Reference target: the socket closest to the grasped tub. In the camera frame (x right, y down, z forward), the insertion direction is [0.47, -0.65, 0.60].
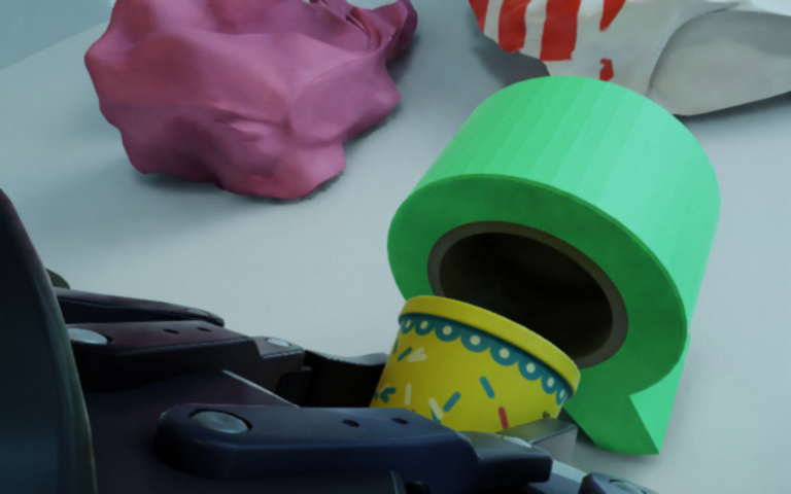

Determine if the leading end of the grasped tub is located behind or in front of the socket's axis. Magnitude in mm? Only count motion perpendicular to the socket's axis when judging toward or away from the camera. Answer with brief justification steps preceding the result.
Leading end at [489, 341], socket at [520, 301]
Gap along the axis ≈ 16.9 mm
Pushed straight in, it lands at [513, 295]
Its miss has a component of 1.9 px toward the viewer
Scale that way ≈ 2.31 px/mm
Offset = 1.9 / 2.31 = 0.8 mm
Answer: 0.8 mm in front
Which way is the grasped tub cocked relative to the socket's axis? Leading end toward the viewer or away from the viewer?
Toward
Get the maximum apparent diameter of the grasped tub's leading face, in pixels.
191
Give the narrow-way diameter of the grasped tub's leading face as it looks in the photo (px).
52
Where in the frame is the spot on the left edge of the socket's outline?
[440, 260]
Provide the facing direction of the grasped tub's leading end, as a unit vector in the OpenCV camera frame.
[0.43, -0.84, 0.34]
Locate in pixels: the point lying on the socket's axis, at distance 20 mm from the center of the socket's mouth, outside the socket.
[491, 357]
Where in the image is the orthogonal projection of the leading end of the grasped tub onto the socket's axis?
[496, 347]
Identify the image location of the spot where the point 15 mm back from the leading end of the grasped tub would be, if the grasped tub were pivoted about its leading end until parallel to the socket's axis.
[464, 388]
